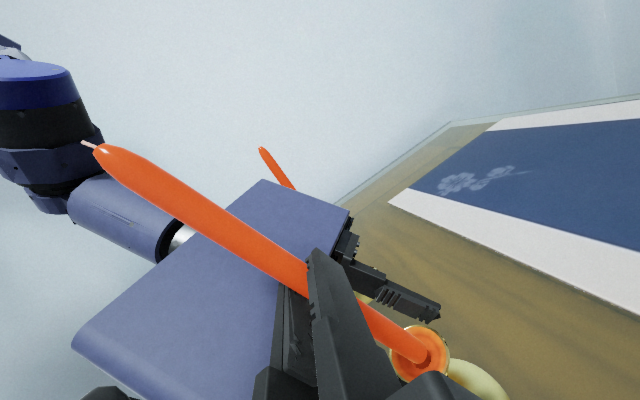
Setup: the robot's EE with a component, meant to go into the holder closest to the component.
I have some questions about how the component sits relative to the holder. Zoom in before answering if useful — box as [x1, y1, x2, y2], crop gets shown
[340, 260, 480, 400]
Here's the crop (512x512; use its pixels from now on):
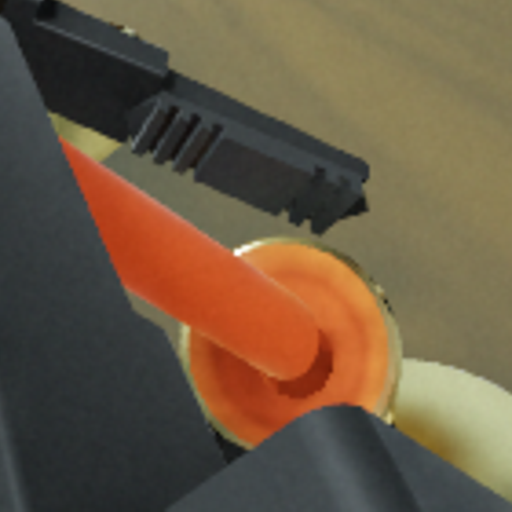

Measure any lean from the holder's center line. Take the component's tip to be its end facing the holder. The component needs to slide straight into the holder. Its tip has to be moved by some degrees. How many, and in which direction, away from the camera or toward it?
4 degrees, toward the camera.

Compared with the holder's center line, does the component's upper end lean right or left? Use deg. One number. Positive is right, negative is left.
-15

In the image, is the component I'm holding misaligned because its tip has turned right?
Yes

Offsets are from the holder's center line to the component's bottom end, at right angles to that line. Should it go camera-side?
No.

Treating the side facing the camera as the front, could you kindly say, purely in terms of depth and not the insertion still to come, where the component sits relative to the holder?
In front of it

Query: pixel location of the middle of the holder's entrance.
[281, 337]

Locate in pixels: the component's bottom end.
[285, 336]

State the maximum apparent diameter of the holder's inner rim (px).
204 px

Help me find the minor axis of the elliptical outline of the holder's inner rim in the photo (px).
190 px

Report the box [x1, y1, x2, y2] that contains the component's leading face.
[250, 292, 322, 382]

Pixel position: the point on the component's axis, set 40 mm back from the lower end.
[116, 228]

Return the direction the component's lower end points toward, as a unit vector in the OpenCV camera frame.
[0.71, 0.60, 0.36]

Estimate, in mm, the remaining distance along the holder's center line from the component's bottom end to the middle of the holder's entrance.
11 mm

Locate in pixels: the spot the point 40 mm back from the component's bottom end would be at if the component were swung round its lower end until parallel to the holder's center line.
[163, 161]

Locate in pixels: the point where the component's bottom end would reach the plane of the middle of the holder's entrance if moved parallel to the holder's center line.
[313, 376]

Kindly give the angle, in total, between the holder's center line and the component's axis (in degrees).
15°
